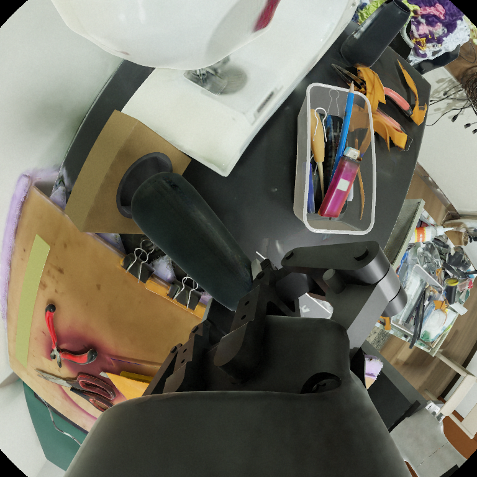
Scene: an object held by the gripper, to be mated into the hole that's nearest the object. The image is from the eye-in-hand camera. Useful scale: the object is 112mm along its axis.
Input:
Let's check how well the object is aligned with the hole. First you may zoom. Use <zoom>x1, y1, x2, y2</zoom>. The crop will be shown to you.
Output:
<zoom>90, 120, 320, 350</zoom>
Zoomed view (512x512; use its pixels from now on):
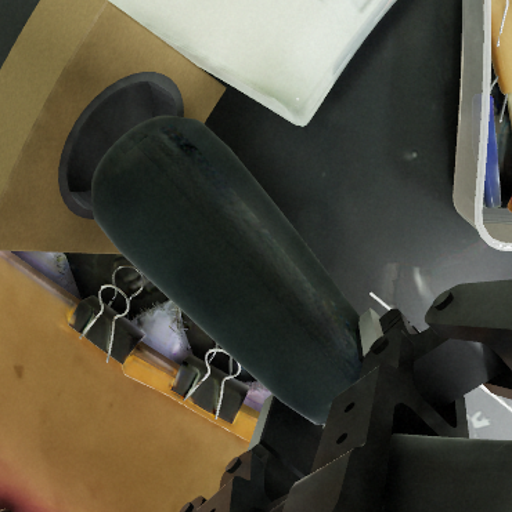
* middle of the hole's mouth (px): [125, 148]
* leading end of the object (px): [136, 158]
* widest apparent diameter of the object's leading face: 115 px
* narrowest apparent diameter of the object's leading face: 52 px
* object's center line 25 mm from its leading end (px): [178, 206]
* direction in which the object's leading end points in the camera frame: [-0.69, -0.72, 0.05]
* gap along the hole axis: 7 mm
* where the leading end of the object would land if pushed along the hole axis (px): [124, 149]
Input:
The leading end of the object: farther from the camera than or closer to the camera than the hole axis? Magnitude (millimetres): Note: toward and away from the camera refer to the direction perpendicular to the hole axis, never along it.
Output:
0 mm
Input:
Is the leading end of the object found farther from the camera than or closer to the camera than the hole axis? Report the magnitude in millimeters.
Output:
0 mm
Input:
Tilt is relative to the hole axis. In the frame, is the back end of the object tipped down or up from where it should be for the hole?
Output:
down
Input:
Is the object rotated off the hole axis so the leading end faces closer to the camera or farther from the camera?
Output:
closer
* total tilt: 14 degrees
